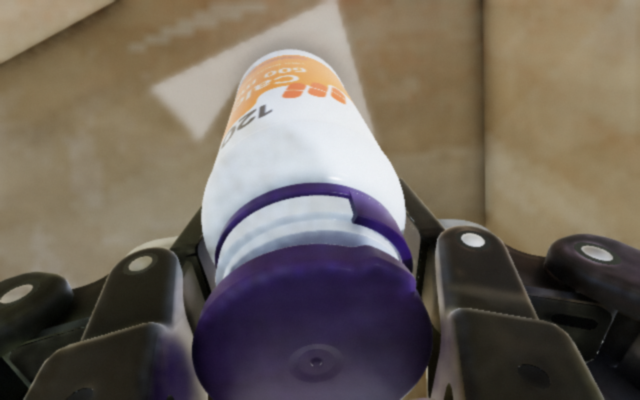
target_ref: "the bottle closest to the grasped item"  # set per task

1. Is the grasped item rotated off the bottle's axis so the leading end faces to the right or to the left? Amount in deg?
2.4° right
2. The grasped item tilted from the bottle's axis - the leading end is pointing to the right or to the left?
right
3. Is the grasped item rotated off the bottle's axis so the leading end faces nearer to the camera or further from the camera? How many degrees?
14.0° further
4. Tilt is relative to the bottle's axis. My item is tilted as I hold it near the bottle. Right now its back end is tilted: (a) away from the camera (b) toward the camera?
b
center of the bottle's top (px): (315, 296)
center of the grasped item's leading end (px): (316, 335)
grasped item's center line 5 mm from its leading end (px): (318, 361)
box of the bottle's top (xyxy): [221, 230, 402, 341]
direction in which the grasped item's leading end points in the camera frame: [-0.07, -0.41, 0.91]
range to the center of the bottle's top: 5.9 cm
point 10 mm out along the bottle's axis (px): (322, 348)
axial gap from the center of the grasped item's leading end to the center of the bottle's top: 7.6 mm
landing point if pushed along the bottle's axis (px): (312, 296)
